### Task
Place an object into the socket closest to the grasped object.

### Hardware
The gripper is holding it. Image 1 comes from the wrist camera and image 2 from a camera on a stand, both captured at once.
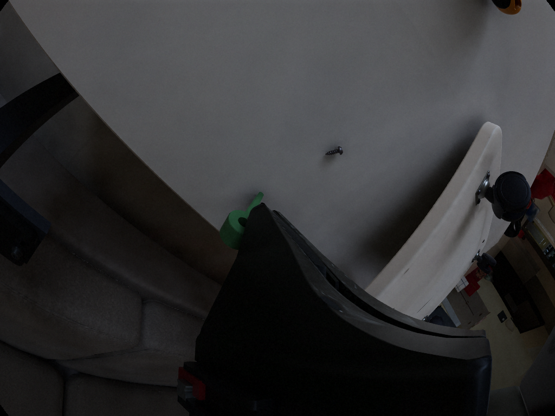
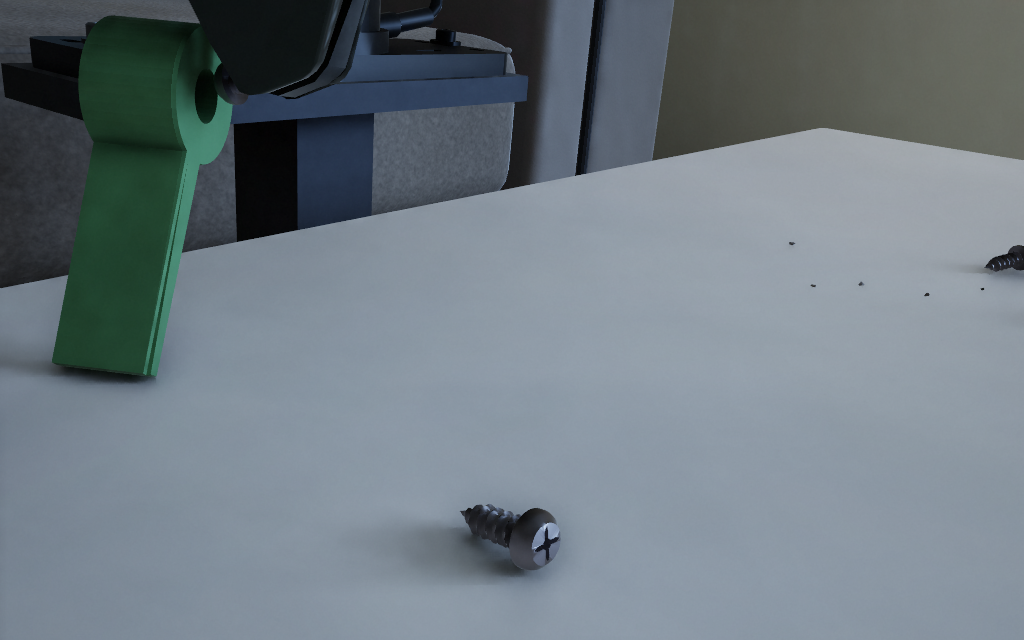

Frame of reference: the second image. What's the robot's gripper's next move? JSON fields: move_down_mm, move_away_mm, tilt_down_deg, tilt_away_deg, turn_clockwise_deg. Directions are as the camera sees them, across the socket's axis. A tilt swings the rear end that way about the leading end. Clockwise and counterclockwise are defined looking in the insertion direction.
{"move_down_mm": 1.9, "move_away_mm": 1.9, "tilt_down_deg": 12, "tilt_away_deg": 14, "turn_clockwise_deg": 0}
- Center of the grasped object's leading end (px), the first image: [249, 221]
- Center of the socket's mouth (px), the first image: [244, 222]
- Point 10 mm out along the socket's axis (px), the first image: [252, 210]
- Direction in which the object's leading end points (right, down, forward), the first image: [-0.72, 0.44, 0.53]
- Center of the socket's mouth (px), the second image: [206, 96]
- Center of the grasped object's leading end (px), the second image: [222, 84]
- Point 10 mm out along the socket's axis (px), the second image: [272, 102]
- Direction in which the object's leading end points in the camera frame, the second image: [-0.94, 0.05, 0.35]
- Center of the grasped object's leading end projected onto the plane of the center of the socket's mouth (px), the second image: [201, 82]
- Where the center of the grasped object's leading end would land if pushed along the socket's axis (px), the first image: [247, 225]

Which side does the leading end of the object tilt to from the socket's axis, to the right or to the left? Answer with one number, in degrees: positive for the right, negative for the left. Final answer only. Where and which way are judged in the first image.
-18

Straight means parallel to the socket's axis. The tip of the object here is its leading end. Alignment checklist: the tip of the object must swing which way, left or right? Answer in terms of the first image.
right
